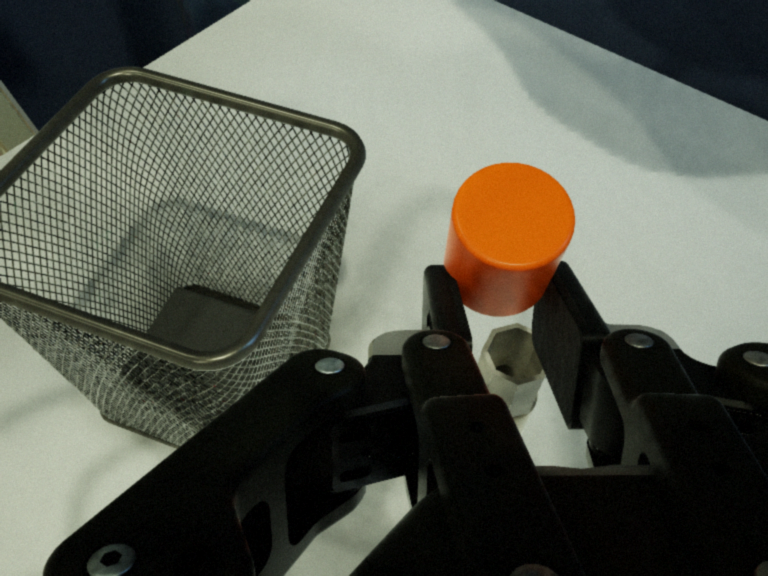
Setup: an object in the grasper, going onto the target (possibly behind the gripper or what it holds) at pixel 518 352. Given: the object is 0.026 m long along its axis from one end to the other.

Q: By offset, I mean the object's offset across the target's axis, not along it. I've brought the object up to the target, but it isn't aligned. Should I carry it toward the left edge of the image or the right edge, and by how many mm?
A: The right edge, 11.0 mm
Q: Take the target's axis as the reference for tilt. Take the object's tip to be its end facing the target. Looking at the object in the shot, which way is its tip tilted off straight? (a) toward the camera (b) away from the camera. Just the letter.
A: b
